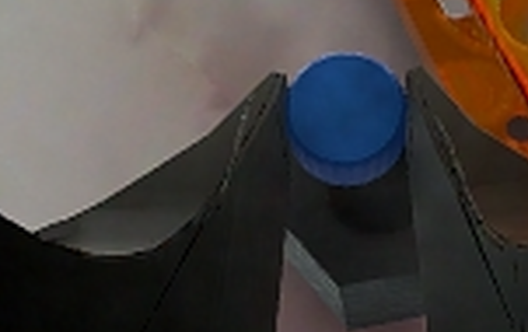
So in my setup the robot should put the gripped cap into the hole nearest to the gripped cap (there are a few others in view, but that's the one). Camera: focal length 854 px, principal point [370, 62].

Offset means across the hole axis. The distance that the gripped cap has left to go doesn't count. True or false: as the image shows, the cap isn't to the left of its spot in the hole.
False
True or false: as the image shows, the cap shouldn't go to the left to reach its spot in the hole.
True
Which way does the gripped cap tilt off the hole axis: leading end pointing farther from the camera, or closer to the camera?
farther
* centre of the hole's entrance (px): [378, 184]
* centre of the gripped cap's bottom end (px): [347, 127]
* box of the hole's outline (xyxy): [324, 136, 432, 235]
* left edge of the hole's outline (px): [324, 190]
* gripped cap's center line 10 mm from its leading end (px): [345, 111]
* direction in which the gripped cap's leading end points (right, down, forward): [0.01, 0.34, 0.94]
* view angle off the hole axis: 25.1°
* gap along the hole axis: 25.2 mm
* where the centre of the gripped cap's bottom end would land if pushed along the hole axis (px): [355, 186]
